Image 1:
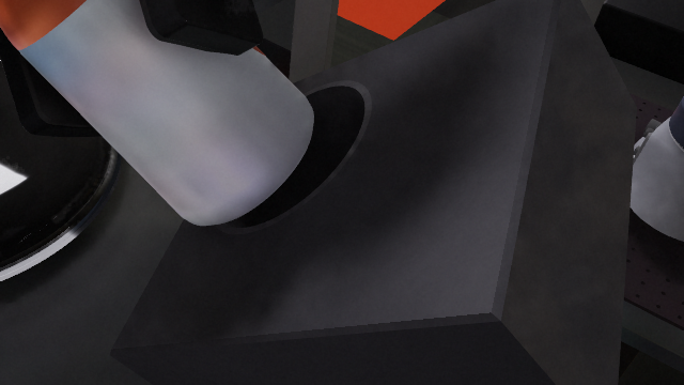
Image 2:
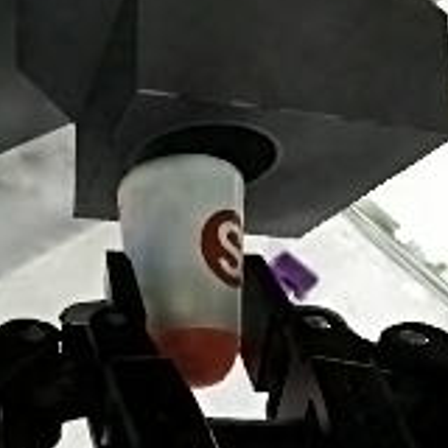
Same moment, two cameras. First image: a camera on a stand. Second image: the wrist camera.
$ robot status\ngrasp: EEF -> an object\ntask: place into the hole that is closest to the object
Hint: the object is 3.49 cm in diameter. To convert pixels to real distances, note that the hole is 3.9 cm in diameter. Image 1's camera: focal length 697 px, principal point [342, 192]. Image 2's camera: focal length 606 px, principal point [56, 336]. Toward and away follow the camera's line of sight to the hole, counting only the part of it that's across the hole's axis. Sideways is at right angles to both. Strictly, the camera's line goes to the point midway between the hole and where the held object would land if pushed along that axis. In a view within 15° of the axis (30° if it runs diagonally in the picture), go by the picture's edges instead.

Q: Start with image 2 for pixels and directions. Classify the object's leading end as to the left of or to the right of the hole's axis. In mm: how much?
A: left, 6 mm
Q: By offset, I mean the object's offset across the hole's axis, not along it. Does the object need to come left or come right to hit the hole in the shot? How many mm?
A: Right, 6 mm
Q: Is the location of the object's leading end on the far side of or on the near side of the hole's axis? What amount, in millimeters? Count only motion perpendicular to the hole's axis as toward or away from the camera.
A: far side, 3 mm
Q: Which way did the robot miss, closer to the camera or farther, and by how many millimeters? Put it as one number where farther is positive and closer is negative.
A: +3 mm
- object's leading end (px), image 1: [253, 165]
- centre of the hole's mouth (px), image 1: [287, 153]
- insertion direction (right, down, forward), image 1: [0.58, 0.63, 0.51]
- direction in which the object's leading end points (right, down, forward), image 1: [0.57, 0.63, 0.53]
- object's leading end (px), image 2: [179, 179]
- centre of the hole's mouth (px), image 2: [202, 163]
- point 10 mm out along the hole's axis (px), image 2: [203, 196]
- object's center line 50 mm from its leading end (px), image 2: [184, 352]
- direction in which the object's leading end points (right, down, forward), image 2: [0.01, -0.98, 0.20]
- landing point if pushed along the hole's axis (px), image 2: [179, 169]
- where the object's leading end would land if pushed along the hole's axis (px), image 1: [262, 175]
